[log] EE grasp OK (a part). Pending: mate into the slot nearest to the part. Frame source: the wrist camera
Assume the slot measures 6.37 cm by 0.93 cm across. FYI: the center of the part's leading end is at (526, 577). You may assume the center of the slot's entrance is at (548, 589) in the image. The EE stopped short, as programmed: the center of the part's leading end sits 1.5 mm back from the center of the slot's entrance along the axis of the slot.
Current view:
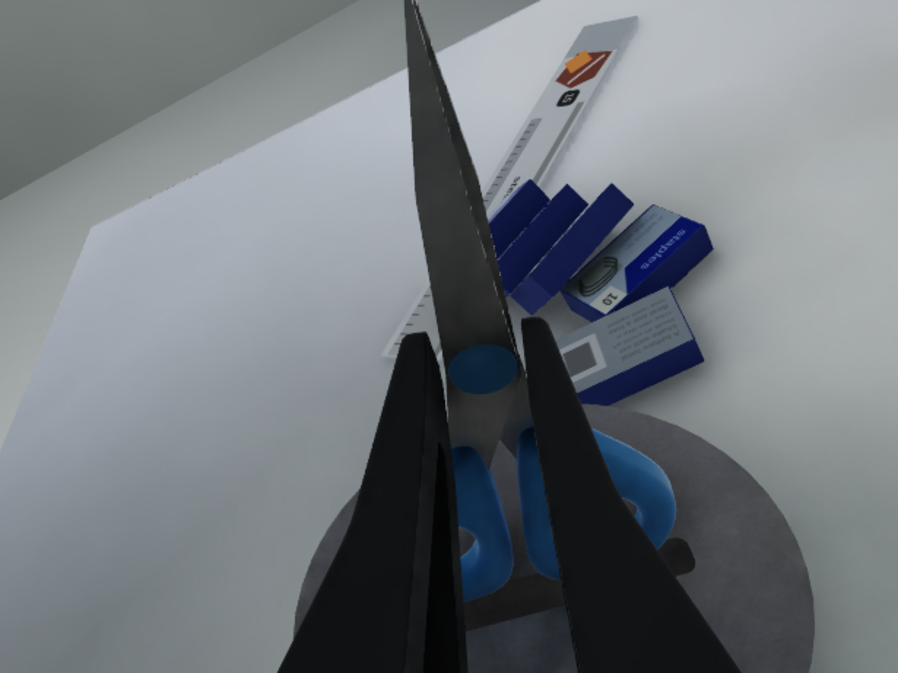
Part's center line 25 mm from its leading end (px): (514, 520)
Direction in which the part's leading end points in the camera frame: [0.08, 0.57, 0.81]
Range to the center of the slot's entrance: 19.4 cm
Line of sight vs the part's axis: 26°
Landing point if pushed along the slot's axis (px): (527, 580)
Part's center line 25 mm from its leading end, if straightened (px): (512, 506)
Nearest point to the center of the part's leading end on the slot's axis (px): (547, 586)
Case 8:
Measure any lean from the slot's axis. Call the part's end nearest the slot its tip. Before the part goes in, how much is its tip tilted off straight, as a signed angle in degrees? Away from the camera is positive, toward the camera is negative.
+7°
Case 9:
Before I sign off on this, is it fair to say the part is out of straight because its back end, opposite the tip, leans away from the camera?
No
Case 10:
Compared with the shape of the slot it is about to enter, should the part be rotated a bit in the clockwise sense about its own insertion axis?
No
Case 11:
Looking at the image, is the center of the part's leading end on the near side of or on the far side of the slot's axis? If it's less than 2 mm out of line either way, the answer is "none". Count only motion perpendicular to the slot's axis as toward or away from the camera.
Far side
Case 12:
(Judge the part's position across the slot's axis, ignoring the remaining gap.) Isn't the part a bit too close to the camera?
No
